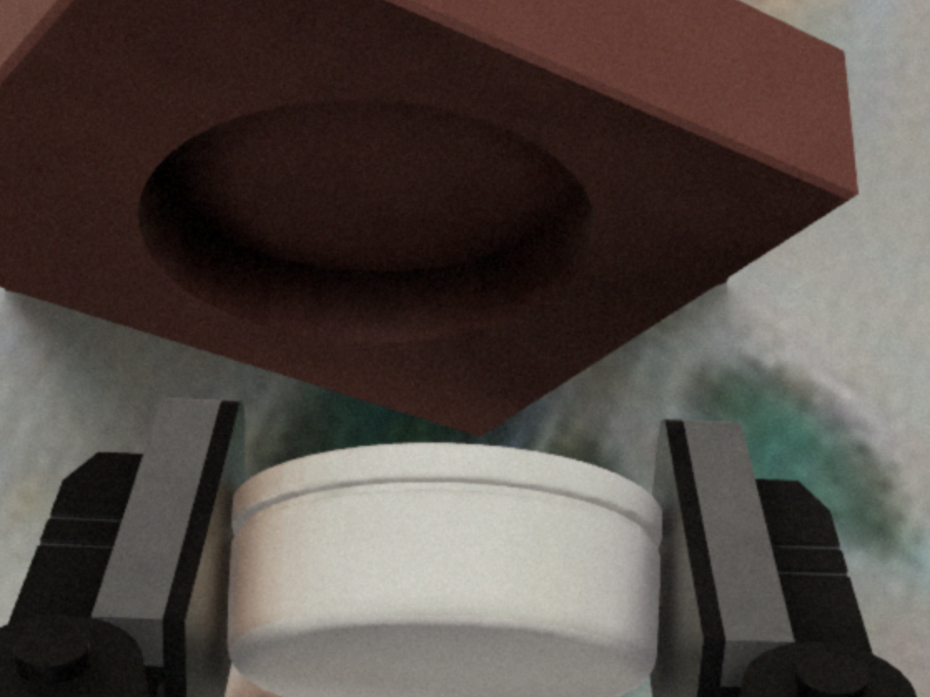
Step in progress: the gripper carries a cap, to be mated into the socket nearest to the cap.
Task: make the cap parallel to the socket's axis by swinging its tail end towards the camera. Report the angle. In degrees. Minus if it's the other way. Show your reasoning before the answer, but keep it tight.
If it were straight, the cap would be seen about 65° from end-on
It's seen about 72° from end-on
Its tail end leans 72 - 65 = 7° further from the camera, so its leading end points nearer to the camera
=> 7

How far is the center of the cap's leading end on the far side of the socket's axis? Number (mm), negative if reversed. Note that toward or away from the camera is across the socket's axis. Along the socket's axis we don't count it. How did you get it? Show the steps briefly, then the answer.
Leading end at (447, 513), socket at (368, 232)
Gap along the axis ≈ 30.9 mm
Pushed straight in, it lands at (450, 213)
Its miss has a component of 20.9 px nearer to the camera
Scale that way ≈ 5.66 px/mm
Offset = 20.9 / 5.66 = 3.7 mm
=> -3.7

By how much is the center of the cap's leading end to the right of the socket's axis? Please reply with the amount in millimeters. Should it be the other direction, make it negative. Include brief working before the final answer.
Leading end at (447, 513), socket at (368, 232)
Gap along the axis ≈ 30.9 mm
Pushed straight in, it lands at (450, 213)
Its miss has a component of 81.4 px to the right
Scale that way ≈ 10.63 px/mm
Offset = 81.4 / 10.63 = 7.7 mm
=> 7.7

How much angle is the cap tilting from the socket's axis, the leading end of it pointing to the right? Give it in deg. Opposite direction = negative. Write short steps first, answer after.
Leading end at (447, 513)
10 mm back along its center line: (443, 625)
If it were straight, that would be at (446, 621)
The difference has a component of 2.3 px to the left
At about 11.8 px/mm, that's 2.3 / 11.8 = 0.2 mm
Its tail end leans asin(0.2 / 10) = 1° that way, so its leading end points to the right
=> 1

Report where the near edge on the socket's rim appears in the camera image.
(367, 99)

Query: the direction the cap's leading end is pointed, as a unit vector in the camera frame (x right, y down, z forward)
[0.01, -0.93, 0.38]
